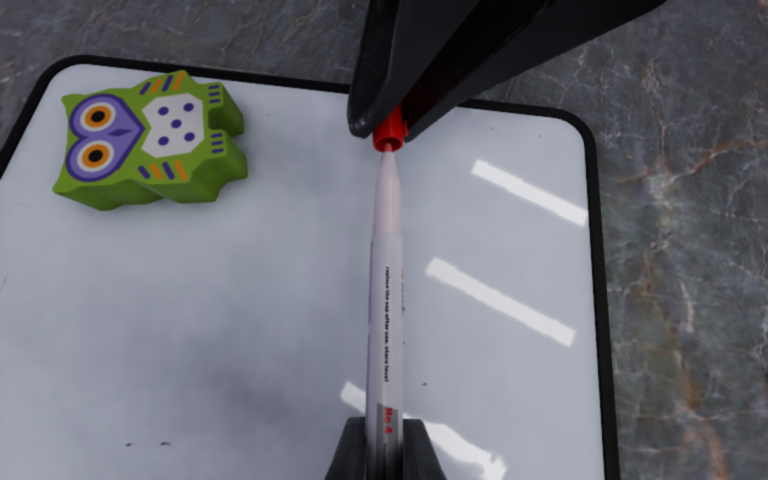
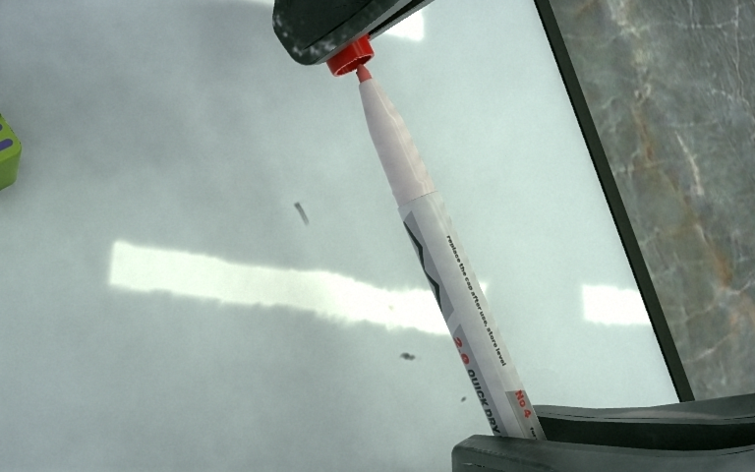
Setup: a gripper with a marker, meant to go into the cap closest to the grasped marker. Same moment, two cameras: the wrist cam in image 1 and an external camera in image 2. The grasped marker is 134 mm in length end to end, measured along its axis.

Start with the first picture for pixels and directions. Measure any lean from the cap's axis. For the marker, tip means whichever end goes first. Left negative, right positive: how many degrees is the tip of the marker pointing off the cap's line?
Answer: 4.6°
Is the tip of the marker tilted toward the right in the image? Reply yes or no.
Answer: yes
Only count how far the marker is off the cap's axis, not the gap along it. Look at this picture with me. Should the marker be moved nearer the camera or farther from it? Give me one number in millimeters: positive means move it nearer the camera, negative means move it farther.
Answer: -2.2 mm
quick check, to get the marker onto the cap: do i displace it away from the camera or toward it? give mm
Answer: away from the camera, 2.2 mm
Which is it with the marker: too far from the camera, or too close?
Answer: Too close to the camera, 2.2 mm.
